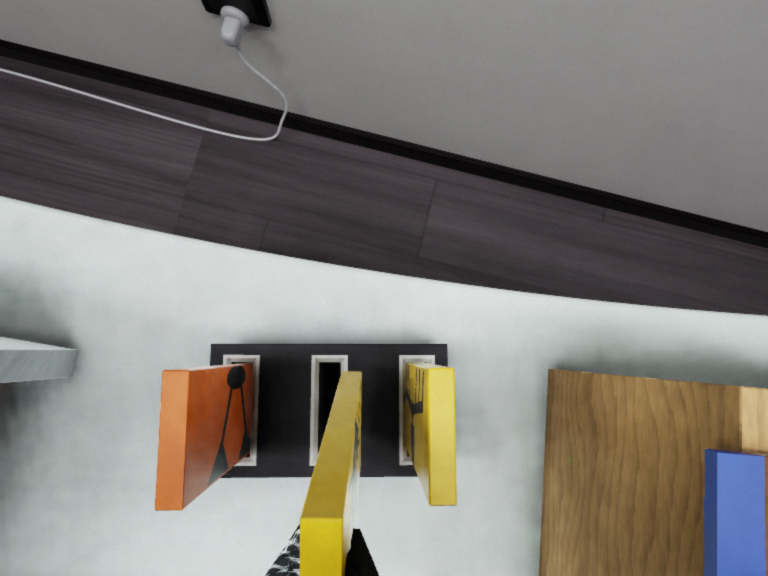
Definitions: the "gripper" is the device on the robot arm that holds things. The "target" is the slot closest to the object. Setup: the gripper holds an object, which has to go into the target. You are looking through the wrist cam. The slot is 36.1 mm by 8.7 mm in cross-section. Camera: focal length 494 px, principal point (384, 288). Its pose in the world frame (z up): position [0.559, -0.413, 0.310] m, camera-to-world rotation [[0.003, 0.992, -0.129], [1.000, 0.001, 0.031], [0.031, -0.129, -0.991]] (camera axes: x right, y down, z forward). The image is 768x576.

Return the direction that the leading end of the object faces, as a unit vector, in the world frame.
[-0.22, 0.02, -0.98]
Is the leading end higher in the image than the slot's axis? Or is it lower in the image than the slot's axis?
Lower
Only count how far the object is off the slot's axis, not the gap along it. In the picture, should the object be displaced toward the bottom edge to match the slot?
No
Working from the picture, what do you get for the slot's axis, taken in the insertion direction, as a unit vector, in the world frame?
[0.00, 0.00, -1.00]
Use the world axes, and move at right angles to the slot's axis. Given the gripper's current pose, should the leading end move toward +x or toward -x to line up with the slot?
-x
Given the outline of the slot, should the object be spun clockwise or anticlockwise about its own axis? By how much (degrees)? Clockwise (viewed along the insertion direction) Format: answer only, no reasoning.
Anticlockwise, 1°
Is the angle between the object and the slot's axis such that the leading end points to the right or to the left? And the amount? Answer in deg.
Right, 1°
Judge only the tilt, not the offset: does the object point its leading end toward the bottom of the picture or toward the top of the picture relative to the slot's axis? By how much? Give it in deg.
Up, 13°
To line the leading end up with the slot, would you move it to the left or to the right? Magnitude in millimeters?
Left, 9 mm
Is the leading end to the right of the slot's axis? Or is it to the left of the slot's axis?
Right
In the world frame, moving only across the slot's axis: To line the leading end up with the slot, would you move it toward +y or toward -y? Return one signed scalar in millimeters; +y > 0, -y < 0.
-9
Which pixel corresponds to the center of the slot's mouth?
(328, 409)
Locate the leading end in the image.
(351, 418)
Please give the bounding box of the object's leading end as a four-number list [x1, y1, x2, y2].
[340, 371, 361, 465]
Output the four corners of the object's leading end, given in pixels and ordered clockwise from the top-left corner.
(341, 371), (361, 371), (360, 465), (340, 465)
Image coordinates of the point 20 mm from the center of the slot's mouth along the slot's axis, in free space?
(324, 416)
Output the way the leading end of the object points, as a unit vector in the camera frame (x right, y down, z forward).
[-0.01, -0.09, 1.00]
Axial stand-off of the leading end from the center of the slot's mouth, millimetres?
Unclear from nearly end-on: about 0 to 21 mm. A look from the side would settle it.
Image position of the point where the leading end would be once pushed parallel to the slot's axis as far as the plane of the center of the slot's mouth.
(352, 412)
